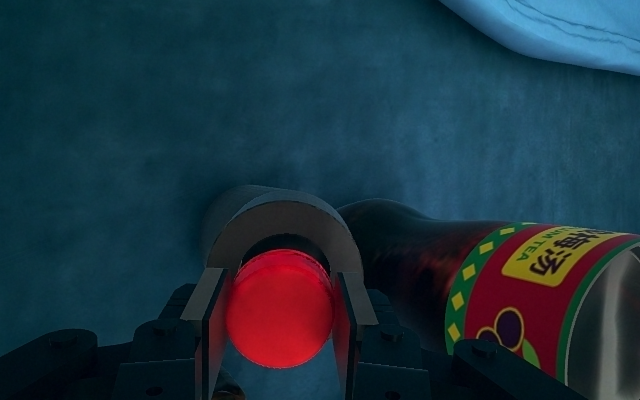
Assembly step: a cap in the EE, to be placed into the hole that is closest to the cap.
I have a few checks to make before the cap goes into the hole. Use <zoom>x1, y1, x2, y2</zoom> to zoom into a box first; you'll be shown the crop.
<zoom>190, 200, 360, 370</zoom>
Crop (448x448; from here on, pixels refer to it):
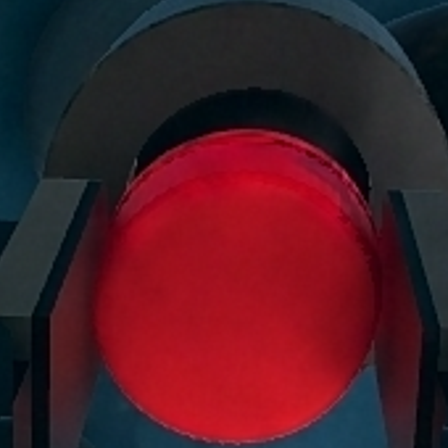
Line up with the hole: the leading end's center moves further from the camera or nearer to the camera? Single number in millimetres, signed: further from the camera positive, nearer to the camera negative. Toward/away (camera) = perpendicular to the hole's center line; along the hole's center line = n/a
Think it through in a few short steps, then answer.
Leading end at (243, 260), hole at (250, 208)
Gap along the axis ≈ 21.3 mm
Pushed straight in, it lands at (249, 209)
Its miss has a component of 1.9 px further from the camera
Scale that way ≈ 7.46 px/mm
Offset = 1.9 / 7.46 = 0.3 mm
So: -0.3
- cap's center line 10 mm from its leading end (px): (242, 292)
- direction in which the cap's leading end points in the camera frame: [-0.06, -0.16, 0.98]
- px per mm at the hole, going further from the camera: 7.5
